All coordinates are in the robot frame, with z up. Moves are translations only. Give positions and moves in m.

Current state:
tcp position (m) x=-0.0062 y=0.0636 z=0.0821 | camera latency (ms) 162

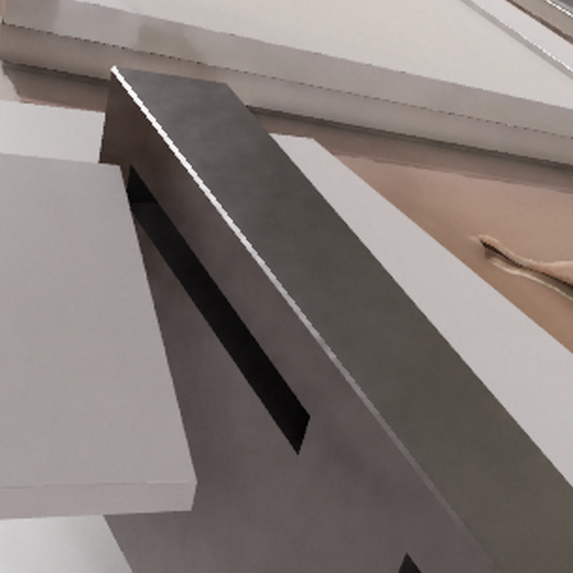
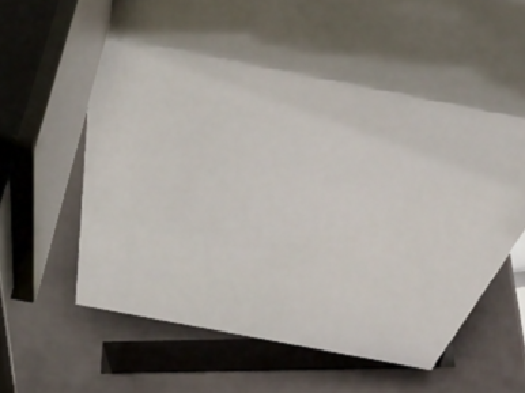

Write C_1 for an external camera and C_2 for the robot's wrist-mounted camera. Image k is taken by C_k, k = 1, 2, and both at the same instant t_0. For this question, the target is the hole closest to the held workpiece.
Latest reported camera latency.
162 ms

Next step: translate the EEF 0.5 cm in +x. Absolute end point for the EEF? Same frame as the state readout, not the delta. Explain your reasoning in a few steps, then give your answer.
Now at x=-0.0062 y=0.0636 z=0.0821
Move by x=0.0050 y=0.0000 z=0.0000
x: -0.0062 + 0.0050 = -0.0012
y: 0.0636 + 0.0000 = 0.0636
z: 0.0821 + 0.0000 = 0.0821
So: x=-0.0012 y=0.0636 z=0.0821
